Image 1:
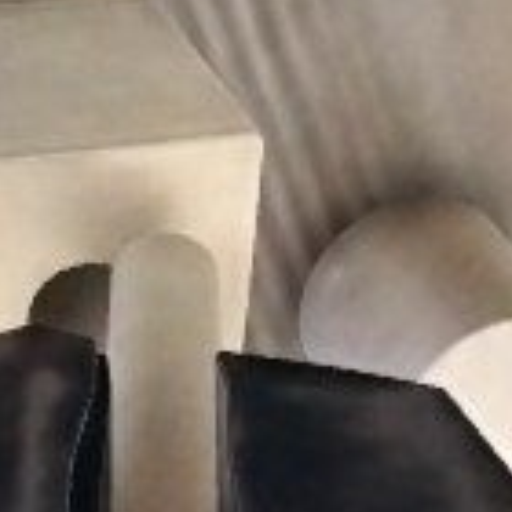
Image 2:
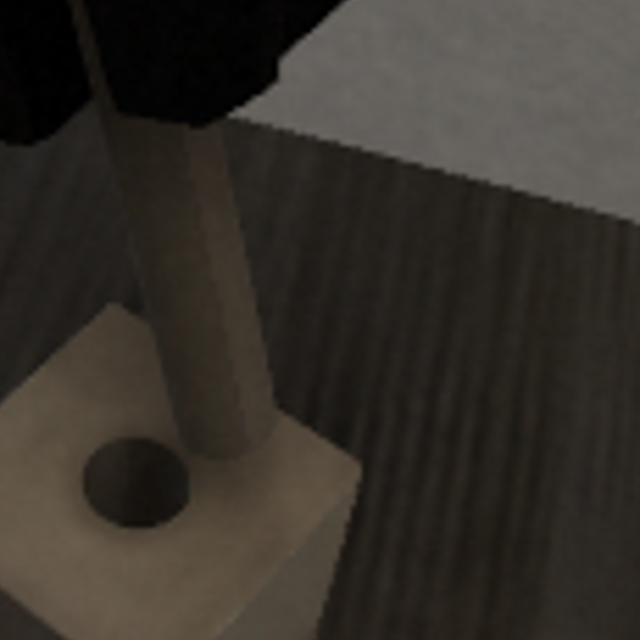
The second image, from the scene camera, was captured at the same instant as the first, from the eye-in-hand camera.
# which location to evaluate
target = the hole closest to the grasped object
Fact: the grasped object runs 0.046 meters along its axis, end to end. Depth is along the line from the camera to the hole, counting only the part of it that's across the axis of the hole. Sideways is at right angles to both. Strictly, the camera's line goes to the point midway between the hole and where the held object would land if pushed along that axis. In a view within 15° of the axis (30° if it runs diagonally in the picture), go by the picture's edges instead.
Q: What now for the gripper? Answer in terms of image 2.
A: Swing the grasped object's rear end 16.5 degrees right and 11.3 degrees toward the camera, pivoting on its leading end. Move the grasped object 0.007 m left and 0.003 m toward the camera. Then guide it straight in.
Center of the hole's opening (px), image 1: [83, 313]
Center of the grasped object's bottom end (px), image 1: [166, 277]
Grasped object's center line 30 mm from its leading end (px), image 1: [165, 499]
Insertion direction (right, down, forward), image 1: [-0.32, -0.53, 0.78]
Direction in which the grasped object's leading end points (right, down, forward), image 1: [0.02, -0.53, 0.85]
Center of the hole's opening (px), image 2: [136, 481]
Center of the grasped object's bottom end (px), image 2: [227, 427]
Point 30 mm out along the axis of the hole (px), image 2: [161, 241]
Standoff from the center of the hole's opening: 0.006 m
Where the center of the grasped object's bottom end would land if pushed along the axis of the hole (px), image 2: [221, 466]
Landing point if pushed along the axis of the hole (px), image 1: [142, 242]

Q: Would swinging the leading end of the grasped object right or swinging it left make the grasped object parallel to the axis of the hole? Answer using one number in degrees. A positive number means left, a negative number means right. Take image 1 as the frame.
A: 16.6
